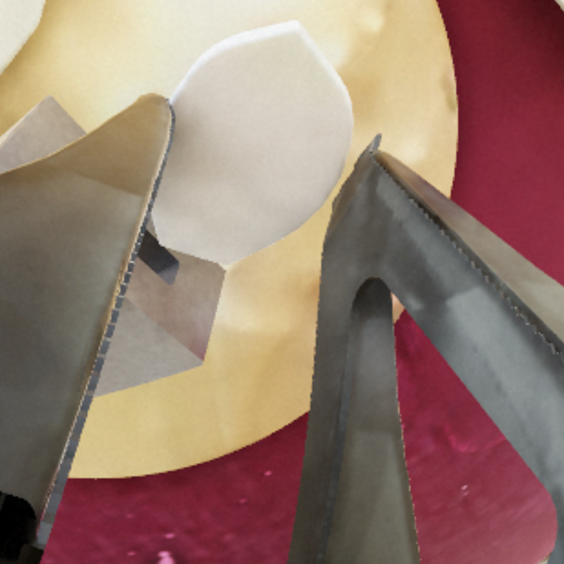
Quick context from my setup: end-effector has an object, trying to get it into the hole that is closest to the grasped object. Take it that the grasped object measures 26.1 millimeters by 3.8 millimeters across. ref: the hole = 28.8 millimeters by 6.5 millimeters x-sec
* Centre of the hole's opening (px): (117, 219)
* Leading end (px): (191, 251)
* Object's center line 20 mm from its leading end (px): (241, 160)
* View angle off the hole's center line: 50.3 deg
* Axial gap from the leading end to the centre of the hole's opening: 7.1 mm
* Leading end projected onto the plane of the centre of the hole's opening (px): (160, 267)
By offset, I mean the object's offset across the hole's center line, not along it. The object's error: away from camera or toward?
Away from the camera.
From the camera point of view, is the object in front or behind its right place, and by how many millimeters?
Behind, 3.4 mm
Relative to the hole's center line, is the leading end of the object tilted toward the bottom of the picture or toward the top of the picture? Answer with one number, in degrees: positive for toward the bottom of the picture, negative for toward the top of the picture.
23.9
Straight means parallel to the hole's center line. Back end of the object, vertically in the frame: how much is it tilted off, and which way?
23.9°, up
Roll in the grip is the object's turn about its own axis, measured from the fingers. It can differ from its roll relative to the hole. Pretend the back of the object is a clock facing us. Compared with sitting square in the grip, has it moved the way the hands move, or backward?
It has moved the way the hands move, 4.6°.
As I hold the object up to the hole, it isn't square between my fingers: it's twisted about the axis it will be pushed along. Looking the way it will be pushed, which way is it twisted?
Clockwise
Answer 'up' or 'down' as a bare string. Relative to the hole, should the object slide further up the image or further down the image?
up
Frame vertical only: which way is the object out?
Toward the bottom
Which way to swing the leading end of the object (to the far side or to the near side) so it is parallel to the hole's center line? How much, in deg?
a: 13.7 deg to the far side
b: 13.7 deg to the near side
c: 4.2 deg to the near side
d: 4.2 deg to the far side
b
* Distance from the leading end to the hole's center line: 10.9 mm
